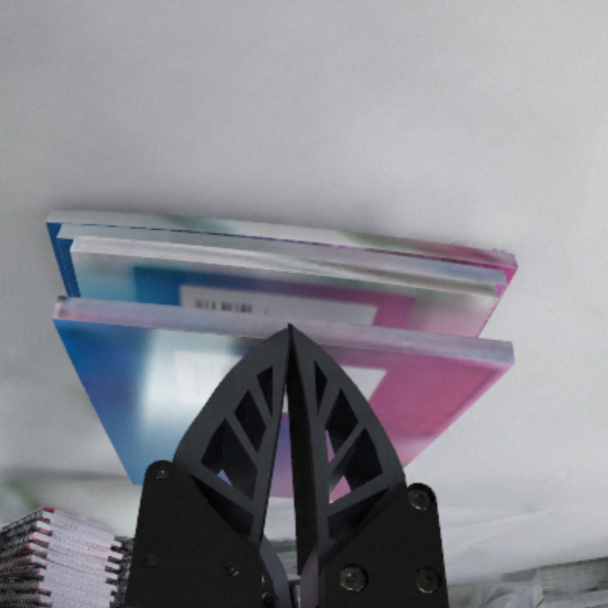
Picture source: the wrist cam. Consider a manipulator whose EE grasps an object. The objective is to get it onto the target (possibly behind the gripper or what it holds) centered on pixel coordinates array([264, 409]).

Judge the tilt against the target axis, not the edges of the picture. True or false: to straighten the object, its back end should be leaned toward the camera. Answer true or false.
true
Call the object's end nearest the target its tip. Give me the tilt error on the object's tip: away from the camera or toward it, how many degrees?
Toward the camera, 7°
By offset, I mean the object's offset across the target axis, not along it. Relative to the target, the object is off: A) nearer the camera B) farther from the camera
A
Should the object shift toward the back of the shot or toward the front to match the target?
Toward the back
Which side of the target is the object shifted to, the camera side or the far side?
The camera side, 11.4 mm.
